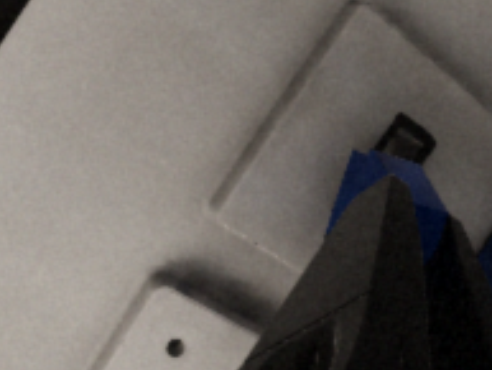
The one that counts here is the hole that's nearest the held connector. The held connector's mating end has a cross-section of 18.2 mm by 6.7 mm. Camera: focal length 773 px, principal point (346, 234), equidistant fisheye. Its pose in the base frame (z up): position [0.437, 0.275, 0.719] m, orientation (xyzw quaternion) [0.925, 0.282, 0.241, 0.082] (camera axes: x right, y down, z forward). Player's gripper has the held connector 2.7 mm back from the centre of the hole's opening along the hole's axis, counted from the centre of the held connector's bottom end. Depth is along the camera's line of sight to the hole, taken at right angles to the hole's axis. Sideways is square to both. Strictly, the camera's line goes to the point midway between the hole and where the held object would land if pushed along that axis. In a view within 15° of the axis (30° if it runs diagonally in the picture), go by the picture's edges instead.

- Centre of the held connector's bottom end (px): (352, 198)
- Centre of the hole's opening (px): (386, 175)
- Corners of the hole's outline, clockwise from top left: (400, 125), (425, 145), (372, 225), (345, 206)
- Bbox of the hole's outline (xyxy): [345, 125, 425, 225]
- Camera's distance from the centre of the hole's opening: 15.4 cm
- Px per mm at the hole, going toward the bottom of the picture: 5.0
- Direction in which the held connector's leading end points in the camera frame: [-0.40, -0.27, 0.87]
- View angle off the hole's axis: 29.8°
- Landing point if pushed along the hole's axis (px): (347, 194)
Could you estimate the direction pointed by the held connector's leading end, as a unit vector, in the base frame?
[0.01, -0.02, -1.00]
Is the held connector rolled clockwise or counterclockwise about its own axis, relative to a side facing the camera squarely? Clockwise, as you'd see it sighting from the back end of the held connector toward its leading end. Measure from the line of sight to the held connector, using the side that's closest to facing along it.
Counterclockwise
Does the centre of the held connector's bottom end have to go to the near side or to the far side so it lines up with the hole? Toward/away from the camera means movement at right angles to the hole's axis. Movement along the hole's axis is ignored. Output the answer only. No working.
Far side
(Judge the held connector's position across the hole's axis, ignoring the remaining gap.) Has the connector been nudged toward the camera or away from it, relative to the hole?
Toward it
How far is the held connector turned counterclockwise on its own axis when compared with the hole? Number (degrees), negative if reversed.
17.5
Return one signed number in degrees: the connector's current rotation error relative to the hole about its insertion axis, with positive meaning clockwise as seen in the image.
-17.5
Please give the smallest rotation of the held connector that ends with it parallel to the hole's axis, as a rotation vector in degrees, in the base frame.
[1, 0, 0]
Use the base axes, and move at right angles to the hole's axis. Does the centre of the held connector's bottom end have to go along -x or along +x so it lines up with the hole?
+x
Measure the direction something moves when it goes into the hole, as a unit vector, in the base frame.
[0.00, 0.00, -1.00]
